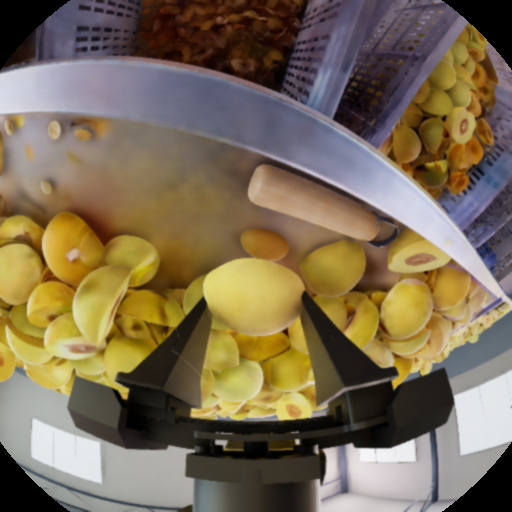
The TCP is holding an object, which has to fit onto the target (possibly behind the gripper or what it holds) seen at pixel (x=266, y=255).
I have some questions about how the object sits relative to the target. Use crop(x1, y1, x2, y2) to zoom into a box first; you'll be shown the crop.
crop(170, 230, 310, 370)
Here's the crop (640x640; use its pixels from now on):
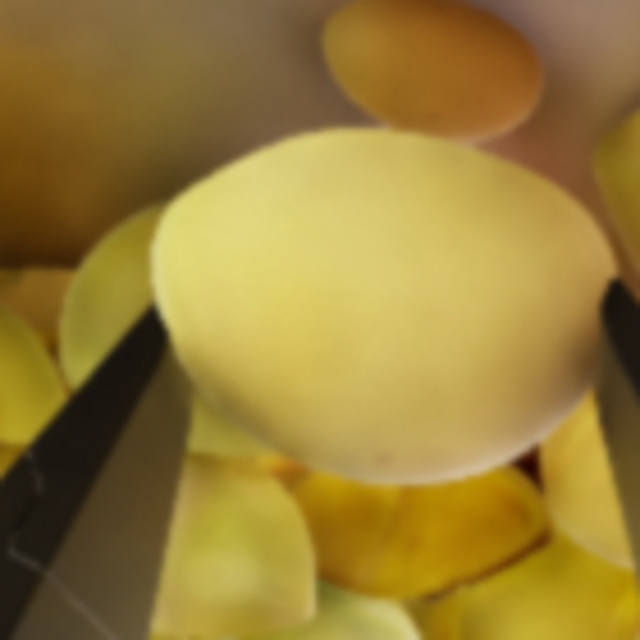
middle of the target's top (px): (438, 117)
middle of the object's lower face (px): (390, 284)
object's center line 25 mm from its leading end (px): (395, 434)
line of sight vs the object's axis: 53°
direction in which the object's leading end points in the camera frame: [-0.03, -0.69, 0.73]
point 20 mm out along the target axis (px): (448, 219)
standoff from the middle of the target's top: 31 mm
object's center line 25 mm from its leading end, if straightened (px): (397, 444)
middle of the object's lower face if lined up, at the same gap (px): (453, 280)
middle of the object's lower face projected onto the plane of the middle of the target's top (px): (382, 122)

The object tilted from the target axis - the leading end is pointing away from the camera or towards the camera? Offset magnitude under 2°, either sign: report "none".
away

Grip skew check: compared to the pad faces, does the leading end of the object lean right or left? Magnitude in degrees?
left, 2°

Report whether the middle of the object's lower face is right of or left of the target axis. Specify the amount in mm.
left, 9 mm

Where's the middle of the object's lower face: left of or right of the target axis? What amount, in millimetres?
left, 9 mm

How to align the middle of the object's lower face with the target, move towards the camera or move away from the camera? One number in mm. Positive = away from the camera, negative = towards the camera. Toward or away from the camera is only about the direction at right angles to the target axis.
0
